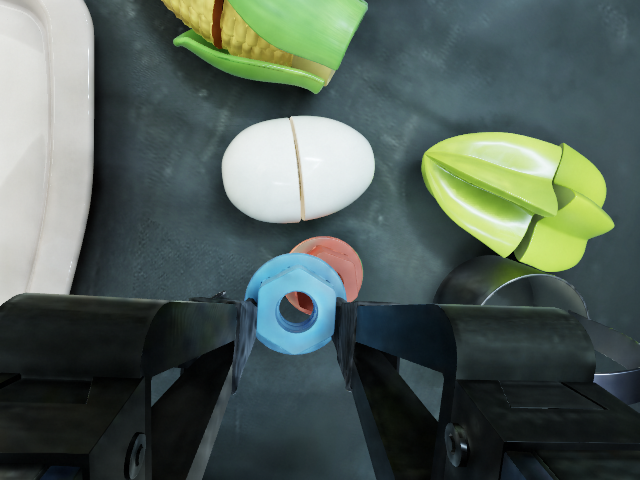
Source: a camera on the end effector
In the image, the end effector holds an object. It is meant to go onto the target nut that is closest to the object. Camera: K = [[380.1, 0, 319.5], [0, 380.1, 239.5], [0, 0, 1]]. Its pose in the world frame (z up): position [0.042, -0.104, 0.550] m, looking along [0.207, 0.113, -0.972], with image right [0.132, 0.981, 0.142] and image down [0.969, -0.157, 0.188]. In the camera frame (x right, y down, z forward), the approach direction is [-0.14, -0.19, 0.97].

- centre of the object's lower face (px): x=296, y=303
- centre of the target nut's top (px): x=327, y=285
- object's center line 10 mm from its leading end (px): x=296, y=309
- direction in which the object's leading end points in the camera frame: [-0.08, -0.04, 1.00]
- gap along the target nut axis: 16.6 mm
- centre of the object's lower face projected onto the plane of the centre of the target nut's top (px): x=292, y=287
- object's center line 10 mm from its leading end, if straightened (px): x=298, y=314

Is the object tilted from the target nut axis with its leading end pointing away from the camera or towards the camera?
away

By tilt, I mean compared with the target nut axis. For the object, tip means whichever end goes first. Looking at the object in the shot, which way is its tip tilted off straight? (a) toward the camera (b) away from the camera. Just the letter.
b

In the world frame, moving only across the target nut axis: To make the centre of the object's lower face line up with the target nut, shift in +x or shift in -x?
+x

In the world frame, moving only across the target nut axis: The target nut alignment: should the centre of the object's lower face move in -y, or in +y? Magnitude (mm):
13.4 mm +y

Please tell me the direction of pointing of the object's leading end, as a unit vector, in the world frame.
[0.16, 0.04, -0.99]

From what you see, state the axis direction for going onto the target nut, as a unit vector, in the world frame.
[0.00, 0.00, -1.00]

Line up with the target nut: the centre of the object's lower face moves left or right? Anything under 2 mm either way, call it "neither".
right

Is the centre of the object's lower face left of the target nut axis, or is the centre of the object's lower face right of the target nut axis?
left
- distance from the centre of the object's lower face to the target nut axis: 13.5 mm
